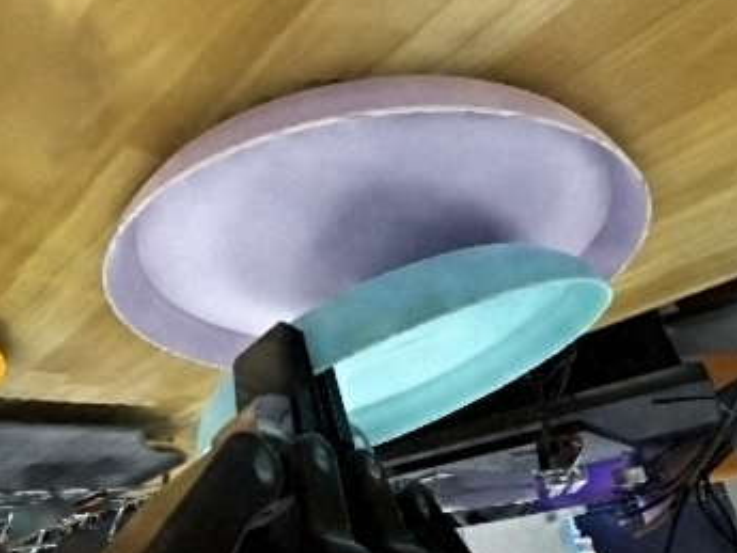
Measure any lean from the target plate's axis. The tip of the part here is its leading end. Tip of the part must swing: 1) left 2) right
2
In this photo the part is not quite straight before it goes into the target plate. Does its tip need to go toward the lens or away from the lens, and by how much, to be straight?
Away from the lens, 2.0°
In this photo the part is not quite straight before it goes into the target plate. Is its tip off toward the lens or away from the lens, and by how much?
Toward the lens, 2.0°
